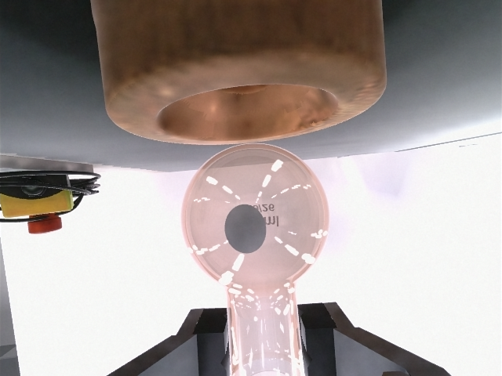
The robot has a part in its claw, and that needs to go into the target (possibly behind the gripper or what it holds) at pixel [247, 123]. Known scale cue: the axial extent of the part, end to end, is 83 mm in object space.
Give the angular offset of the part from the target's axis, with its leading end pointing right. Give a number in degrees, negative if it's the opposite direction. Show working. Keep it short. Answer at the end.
Leading end at (249, 147)
50 mm back along its center line: (260, 287)
If it were straight, that would be at (261, 278)
The difference has a component of 1.6 px left
At about 2.76 px/mm, that's 1.6 / 2.76 = 0.6 mm
Its rear end leans asin(0.6 / 50) = 1° that way, so its leading end points right
=> 1
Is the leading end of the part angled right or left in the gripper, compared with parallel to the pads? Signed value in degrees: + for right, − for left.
-1
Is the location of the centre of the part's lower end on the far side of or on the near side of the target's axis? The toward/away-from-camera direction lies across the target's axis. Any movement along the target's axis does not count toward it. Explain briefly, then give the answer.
Leading end at (249, 147), target at (247, 123)
Gap along the axis ≈ 6.7 mm
Pushed straight in, it lands at (247, 128)
Its miss has a component of 5.4 px to the far side
Scale that way ≈ 0.7 px/mm
Offset = 5.4 / 0.7 = 7.7 mm
=> Far side
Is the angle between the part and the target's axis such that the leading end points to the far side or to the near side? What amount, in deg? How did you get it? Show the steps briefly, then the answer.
If it were straight, the part would be seen about 82° from end-on
It's seen about 72° from end-on
Its rear end leans 82 - 72 = 10° to the near side, so its leading end points to the far side
=> Far side, 10°
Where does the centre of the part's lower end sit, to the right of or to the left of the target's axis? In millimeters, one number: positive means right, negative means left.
-0.3
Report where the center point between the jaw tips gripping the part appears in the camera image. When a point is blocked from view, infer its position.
(264, 322)
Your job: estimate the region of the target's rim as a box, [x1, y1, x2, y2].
[156, 86, 338, 140]
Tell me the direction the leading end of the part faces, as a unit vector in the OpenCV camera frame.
[-0.08, -0.99, 0.13]
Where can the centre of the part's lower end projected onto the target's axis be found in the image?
(249, 143)
